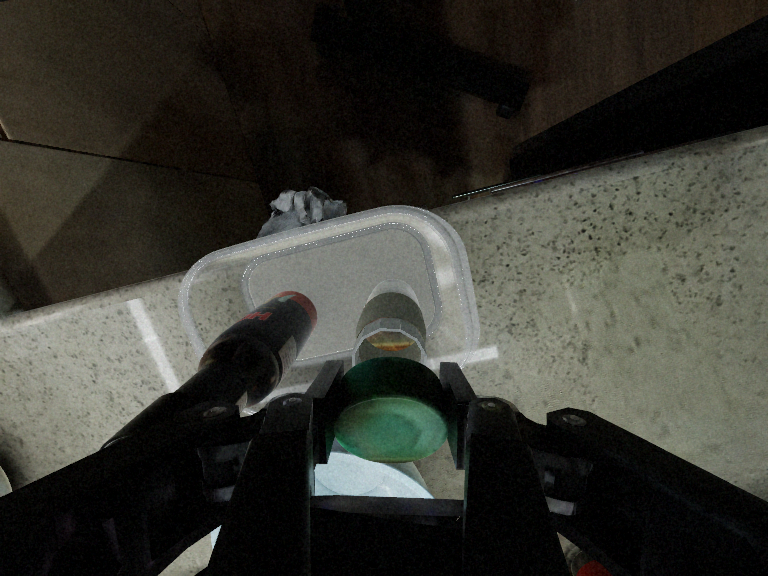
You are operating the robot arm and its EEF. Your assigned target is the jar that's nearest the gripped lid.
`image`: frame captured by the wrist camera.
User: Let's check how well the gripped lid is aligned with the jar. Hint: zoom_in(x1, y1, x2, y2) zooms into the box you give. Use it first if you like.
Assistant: zoom_in(310, 270, 500, 460)
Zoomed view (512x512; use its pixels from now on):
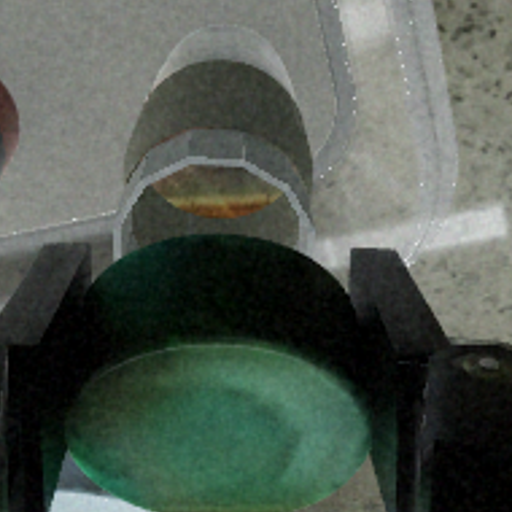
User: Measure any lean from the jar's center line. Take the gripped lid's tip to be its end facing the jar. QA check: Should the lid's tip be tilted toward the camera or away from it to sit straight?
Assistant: The tip should be tilted 16° away from the camera.
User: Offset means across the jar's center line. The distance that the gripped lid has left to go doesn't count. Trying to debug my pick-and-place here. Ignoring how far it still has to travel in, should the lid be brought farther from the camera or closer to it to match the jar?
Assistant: Farther
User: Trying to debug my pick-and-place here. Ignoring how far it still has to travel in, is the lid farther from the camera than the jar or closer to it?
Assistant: Closer
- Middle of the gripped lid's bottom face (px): [216, 331]
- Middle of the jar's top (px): [212, 250]
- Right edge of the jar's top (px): [316, 256]
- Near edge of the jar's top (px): [217, 154]
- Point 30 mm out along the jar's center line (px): [207, 356]
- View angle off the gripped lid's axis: 51°
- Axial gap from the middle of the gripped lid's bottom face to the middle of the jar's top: 25.4 mm
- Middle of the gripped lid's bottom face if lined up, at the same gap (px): [208, 337]
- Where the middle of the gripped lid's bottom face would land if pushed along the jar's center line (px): [219, 246]
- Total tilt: 16°
